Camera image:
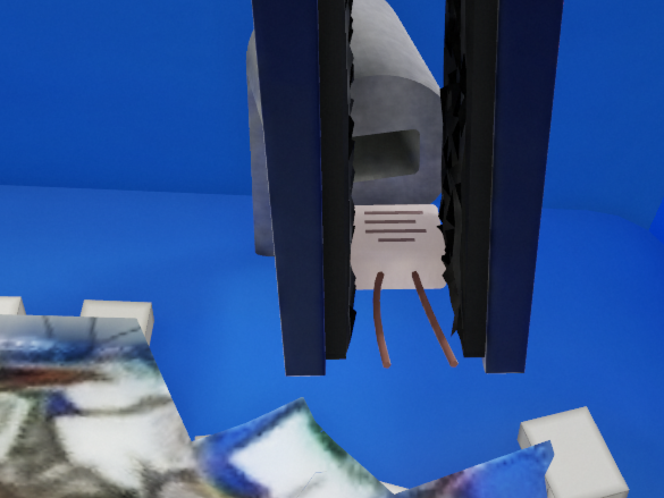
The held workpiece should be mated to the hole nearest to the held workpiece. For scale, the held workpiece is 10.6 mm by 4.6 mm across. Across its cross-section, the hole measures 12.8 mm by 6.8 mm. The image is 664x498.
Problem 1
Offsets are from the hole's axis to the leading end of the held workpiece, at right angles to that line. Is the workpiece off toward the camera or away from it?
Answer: away
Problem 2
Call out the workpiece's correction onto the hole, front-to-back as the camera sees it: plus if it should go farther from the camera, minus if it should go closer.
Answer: -1.5 mm
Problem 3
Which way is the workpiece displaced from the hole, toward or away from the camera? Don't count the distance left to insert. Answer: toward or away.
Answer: away
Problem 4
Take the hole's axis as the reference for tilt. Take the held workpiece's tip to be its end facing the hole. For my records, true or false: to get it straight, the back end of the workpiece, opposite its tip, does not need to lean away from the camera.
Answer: False
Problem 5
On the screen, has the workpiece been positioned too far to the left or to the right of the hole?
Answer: It has been positioned too far to the left.
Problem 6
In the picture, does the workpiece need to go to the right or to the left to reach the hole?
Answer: It needs to go to the right.
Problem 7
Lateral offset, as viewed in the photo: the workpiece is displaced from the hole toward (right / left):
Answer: Left
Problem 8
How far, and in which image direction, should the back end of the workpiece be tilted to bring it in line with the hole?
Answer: 6° to the right
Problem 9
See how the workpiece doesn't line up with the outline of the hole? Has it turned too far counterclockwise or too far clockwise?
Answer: clockwise
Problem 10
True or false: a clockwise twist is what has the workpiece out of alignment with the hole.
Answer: True
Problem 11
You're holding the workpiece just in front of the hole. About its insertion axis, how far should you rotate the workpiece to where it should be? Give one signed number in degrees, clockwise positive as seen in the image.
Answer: -2°
